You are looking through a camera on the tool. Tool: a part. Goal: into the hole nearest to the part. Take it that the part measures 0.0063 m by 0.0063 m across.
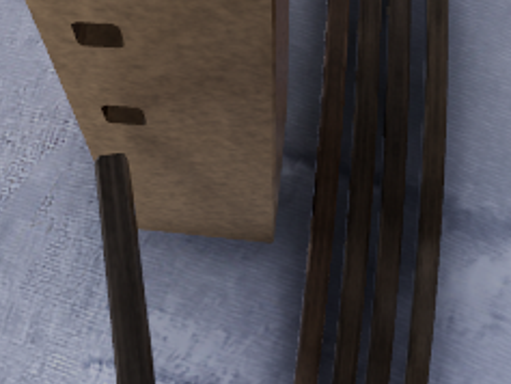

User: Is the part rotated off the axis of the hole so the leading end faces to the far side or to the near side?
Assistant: far side

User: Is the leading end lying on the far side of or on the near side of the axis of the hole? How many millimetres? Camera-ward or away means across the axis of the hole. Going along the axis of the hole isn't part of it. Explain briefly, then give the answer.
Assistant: Leading end at (111, 159), hole at (124, 115)
Gap along the axis ≈ 13.1 mm
Pushed straight in, it lands at (121, 97)
Its miss has a component of 17.6 px to the near side
Scale that way ≈ 2.16 px/mm
Offset = 17.6 / 2.16 = 8.1 mm
=> near side, 8.1 mm

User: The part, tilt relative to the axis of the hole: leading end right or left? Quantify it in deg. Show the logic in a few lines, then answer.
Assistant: Leading end at (111, 159)
30 mm back along its center line: (127, 297)
If it were straight, that would be at (87, 315)
The difference has a component of 36.4 px right
At about 5.75 px/mm, that's 36.4 / 5.75 = 6.3 mm
Its back end leans asin(6.3 / 30) = 12° that way, so its leading end points left
=> left, 12°

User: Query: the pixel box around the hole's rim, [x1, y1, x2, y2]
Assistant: [100, 104, 147, 125]

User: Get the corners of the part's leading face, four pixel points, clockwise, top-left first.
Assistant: (93, 152), (125, 148), (128, 166), (98, 171)
